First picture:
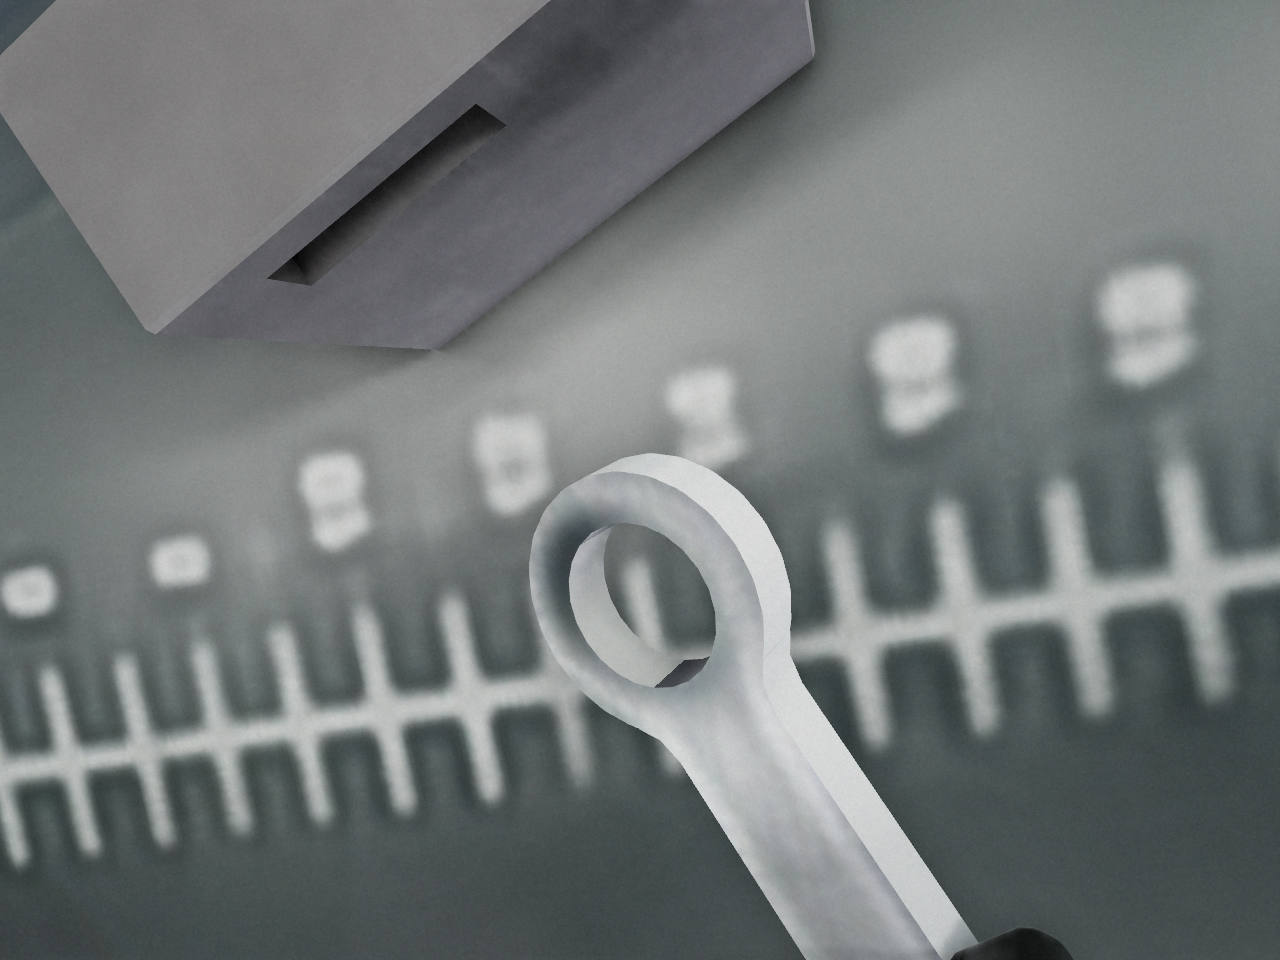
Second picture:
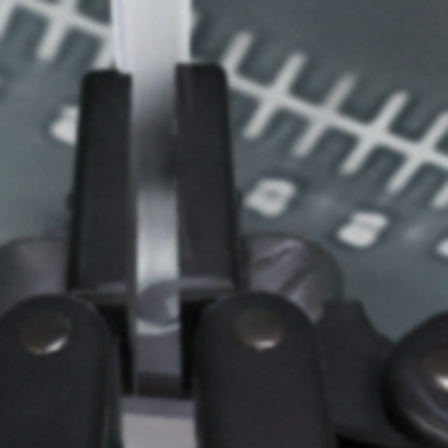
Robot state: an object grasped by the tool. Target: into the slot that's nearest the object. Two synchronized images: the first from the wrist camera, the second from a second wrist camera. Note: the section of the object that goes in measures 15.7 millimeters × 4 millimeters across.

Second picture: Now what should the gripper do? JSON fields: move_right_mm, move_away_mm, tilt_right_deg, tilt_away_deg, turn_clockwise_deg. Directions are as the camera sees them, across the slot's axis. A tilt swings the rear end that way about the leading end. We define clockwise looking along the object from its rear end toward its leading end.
{"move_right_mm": 1.4, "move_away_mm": 2.3, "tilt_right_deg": -1, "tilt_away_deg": 1, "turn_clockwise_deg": 21}
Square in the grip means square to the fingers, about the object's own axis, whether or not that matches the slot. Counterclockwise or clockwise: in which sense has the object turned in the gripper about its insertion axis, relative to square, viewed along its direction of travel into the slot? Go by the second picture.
Counterclockwise
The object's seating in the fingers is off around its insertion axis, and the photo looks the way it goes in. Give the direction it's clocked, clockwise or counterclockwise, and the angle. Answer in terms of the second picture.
counterclockwise, 14°
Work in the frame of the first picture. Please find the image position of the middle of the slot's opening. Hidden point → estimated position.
(387, 201)
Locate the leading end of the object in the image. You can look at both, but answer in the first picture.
(583, 478)
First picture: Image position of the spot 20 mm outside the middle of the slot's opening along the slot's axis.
(564, 459)
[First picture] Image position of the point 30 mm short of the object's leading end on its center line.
(861, 902)
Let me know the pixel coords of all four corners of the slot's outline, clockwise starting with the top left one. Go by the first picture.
(266, 278), (475, 103), (506, 125), (311, 285)
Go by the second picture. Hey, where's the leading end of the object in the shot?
(160, 323)
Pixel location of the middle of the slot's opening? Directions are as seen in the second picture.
(172, 387)
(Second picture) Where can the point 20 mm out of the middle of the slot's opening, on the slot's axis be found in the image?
(168, 319)
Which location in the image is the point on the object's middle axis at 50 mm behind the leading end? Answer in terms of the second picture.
(152, 93)
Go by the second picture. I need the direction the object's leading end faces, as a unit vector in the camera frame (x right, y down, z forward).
[-0.01, 0.82, 0.57]
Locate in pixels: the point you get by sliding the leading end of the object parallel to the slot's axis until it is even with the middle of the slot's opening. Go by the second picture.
(164, 398)
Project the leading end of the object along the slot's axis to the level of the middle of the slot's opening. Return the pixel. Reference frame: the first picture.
(381, 184)
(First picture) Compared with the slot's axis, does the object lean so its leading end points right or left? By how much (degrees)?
right, 1°
